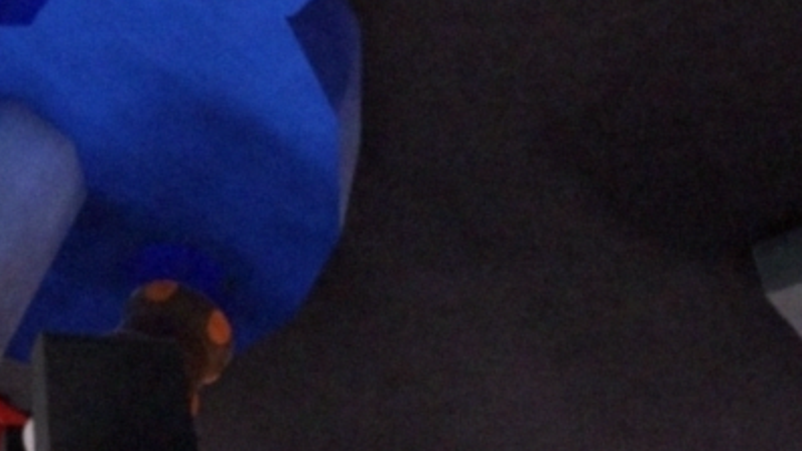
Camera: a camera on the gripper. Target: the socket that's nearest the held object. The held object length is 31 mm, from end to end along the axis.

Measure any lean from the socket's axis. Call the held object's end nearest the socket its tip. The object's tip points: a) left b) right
b
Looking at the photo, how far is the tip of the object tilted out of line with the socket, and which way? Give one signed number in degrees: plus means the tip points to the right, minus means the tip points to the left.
12°
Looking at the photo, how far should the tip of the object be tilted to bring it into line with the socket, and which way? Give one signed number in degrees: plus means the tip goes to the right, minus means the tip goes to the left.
-12°
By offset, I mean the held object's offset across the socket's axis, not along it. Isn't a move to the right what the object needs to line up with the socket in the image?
No
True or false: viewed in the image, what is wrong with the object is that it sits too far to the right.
True
